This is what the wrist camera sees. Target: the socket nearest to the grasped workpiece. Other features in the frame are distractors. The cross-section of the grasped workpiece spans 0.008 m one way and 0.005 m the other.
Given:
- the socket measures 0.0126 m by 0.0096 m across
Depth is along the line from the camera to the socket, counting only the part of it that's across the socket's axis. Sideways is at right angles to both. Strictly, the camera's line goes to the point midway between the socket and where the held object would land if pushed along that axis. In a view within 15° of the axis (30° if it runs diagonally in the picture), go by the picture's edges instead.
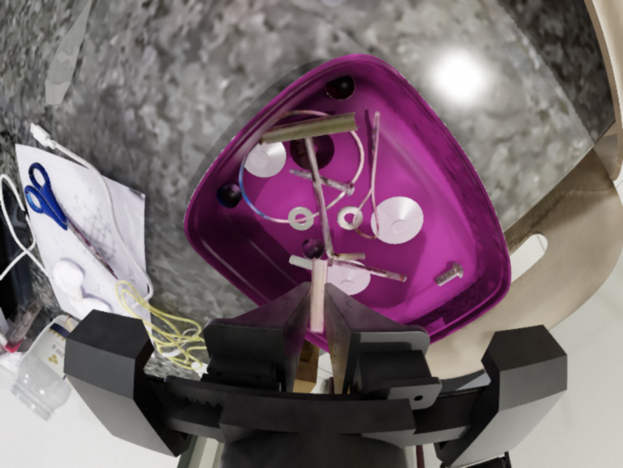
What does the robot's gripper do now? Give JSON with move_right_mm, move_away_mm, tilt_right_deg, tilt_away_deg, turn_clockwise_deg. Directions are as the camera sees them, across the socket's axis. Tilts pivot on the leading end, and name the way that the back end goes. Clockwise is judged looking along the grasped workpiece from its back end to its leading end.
{"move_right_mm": -0.1, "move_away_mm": 2.1, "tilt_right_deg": 20, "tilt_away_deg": -17, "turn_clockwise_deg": -14}
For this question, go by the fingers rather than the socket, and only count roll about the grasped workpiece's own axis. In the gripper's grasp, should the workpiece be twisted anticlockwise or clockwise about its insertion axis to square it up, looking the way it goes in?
Anticlockwise
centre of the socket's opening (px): (304, 355)
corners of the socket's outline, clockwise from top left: (296, 348), (313, 352), (312, 363), (294, 359)
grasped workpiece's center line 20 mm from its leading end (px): (318, 301)
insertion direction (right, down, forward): [-0.27, 0.80, 0.53]
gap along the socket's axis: 3.29 cm
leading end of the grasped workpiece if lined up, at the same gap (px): (318, 328)
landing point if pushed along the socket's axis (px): (303, 357)
